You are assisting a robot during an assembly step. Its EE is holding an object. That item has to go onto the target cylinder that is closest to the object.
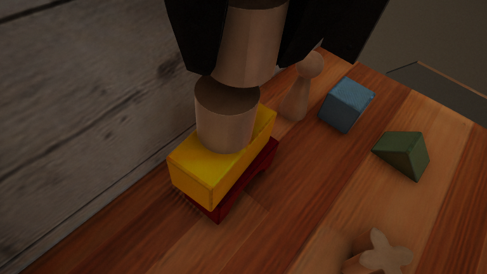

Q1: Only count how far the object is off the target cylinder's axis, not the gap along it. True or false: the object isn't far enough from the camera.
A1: False
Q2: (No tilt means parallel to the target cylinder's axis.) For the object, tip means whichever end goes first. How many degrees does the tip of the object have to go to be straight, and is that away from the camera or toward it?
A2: 3°, away from the camera
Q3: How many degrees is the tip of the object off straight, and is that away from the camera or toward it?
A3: 3°, toward the camera
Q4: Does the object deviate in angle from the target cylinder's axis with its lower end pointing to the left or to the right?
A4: right
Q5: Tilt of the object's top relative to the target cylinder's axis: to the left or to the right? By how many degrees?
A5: 2° left
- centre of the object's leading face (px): (240, 65)
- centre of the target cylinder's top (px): (227, 90)
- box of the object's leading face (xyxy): [205, 46, 274, 88]
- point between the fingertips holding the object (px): (238, 47)
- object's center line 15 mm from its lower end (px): (243, 31)
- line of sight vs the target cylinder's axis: 46°
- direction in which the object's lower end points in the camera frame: [-0.08, 0.63, 0.77]
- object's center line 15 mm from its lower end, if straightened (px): (244, 33)
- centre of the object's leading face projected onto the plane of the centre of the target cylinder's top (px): (238, 81)
